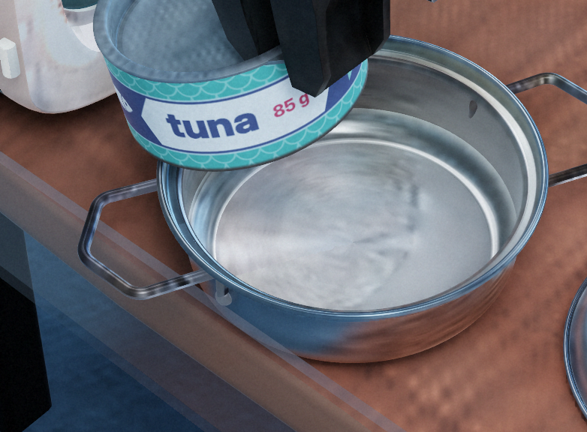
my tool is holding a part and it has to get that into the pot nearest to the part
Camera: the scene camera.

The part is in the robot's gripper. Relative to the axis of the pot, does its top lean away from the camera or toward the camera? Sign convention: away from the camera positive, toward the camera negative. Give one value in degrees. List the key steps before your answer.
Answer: Lower end at [248, 90]
10 mm back along its center line: [238, 61]
If it were straight, that would be at [247, 62]
The difference has a component of 2.6 px away from the camera
At about 2.7 px/mm, that's 2.6 / 2.7 = 1.0 mm
Its top leans asin(1.0 / 10) = 6° that way, so its lower end points toward the camera
Answer: +6

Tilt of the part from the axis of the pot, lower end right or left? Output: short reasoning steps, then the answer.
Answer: Lower end at [248, 90]
10 mm back along its center line: [238, 61]
If it were straight, that would be at [247, 62]
The difference has a component of 8.4 px left
At about 3.87 px/mm, that's 8.4 / 3.87 = 2.2 mm
Its top leans asin(2.2 / 10) = 13° that way, so its lower end points right
Answer: right

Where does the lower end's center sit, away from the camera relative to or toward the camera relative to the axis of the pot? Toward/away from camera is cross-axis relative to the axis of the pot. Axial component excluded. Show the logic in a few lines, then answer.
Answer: Lower end at [248, 90], pot at [352, 165]
Gap along the axis ≈ 7.8 mm
Pushed straight in, it lands at [249, 111]
Its miss has a component of 56.2 px away from the camera
Scale that way ≈ 2.75 px/mm
Offset = 56.2 / 2.75 = 20.4 mm
Answer: away

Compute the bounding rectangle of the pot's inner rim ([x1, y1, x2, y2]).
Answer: [164, 35, 540, 310]

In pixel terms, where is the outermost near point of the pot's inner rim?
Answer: [358, 312]

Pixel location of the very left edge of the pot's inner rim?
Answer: [162, 169]

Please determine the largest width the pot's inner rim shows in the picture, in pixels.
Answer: 376 px

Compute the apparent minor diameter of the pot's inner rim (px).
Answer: 274 px

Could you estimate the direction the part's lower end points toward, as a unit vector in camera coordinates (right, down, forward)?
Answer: [0.21, 0.72, 0.67]

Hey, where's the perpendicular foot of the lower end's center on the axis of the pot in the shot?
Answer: [352, 144]
